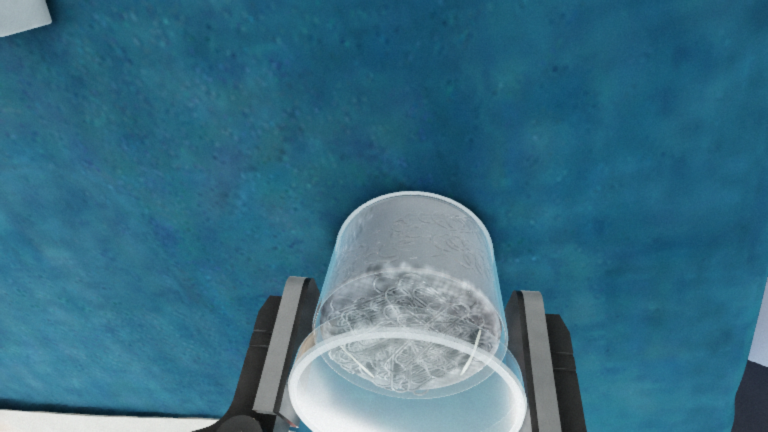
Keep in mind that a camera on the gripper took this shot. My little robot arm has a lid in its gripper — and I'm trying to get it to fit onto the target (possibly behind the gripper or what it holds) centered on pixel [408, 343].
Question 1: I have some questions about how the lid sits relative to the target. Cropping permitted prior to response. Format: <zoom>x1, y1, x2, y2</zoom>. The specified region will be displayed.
<zoom>210, 92, 550, 432</zoom>
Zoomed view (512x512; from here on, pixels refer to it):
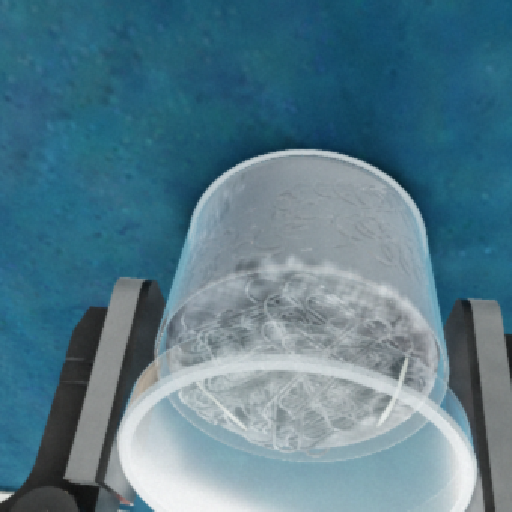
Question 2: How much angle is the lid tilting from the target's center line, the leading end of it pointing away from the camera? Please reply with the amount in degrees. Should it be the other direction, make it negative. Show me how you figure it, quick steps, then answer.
If it were straight, the lid would be seen about 56° from end-on
It's seen about 57° from end-on
Its rear end leans 57 - 56 = 1° farther from the camera, so its leading end points closer to the camera
Final answer: -1
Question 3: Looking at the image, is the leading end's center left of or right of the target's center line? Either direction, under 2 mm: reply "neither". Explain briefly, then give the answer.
Leading end at [294, 440], target at [298, 378]
Gap along the axis ≈ 15.3 mm
Pushed straight on, it lands at [298, 370]
Its miss has a component of 0.2 px right
Scale that way ≈ 5.14 px/mm
Offset = 0.2 / 5.14 = 0.0 mm
Final answer: neither
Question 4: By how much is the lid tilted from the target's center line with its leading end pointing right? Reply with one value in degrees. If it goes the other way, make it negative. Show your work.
Leading end at [294, 440]
10 mm back along its center line: [290, 494]
If it were straight, that would be at [291, 494]
The difference has a component of 0.7 px left
At about 6.18 px/mm, that's 0.7 / 6.18 = 0.1 mm
Its rear end leans asin(0.1 / 10) = 1° that way, so its leading end points right
Final answer: 1
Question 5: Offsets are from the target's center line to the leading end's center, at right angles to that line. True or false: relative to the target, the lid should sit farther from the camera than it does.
True
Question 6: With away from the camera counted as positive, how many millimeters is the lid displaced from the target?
-2.6 mm
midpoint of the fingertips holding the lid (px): [302, 317]
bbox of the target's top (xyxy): [152, 268, 448, 464]
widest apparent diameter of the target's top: 298 px
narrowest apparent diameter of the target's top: 194 px
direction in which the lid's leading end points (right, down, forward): [0.11, -0.58, 0.81]
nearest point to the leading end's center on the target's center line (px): [294, 448]
